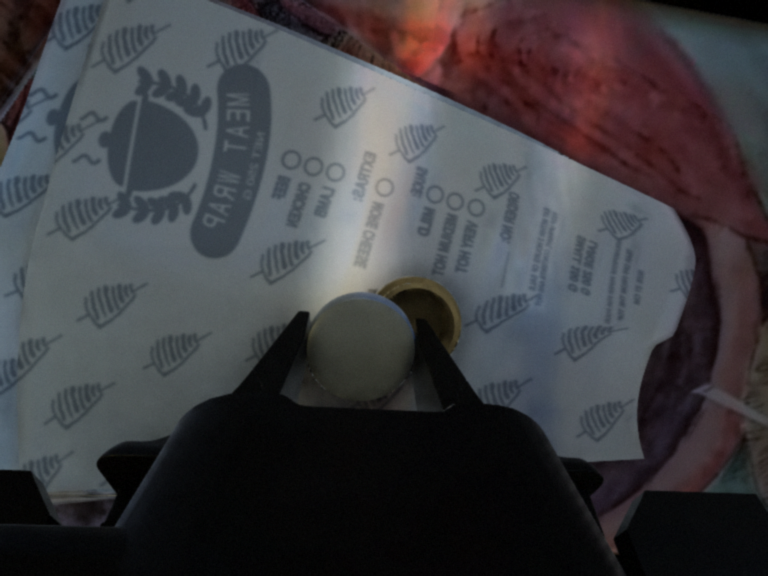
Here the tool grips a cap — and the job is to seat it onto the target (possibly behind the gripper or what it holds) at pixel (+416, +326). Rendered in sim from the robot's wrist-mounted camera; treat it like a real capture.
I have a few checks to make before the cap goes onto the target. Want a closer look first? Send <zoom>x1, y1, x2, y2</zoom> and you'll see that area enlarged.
<zoom>200, 190, 520, 510</zoom>
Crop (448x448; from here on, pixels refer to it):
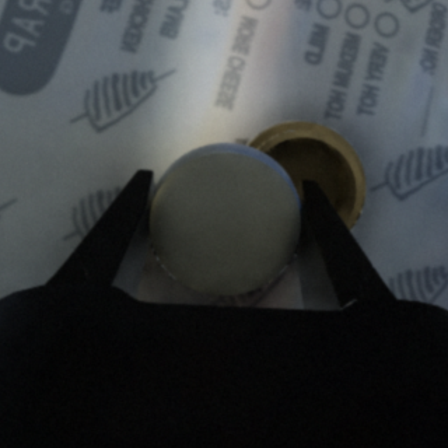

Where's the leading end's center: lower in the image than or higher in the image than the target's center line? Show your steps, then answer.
Leading end at (225, 214), target at (302, 191)
Gap along the axis ≈ 5.7 mm
Pushed straight on, it lands at (225, 211)
Its miss has a component of 19.5 px toward the bottom of the picture
Scale that way ≈ 3.63 px/mm
Offset = 19.5 / 3.63 = 5.4 mm
So: lower

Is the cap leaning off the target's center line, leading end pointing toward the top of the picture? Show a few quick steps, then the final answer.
Leading end at (225, 214)
10 mm back along its center line: (225, 228)
If it were straight, that would be at (224, 221)
The difference has a component of 7.7 px toward the bottom of the picture
At about 4.02 px/mm, that's 7.7 / 4.02 = 1.9 mm
Its tail end leans asin(1.9 / 10) = 11° that way, so its leading end points toward the top of the picture
So: yes

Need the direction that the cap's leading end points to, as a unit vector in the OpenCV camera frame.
[-0.06, -0.23, 0.97]

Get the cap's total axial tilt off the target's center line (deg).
11°
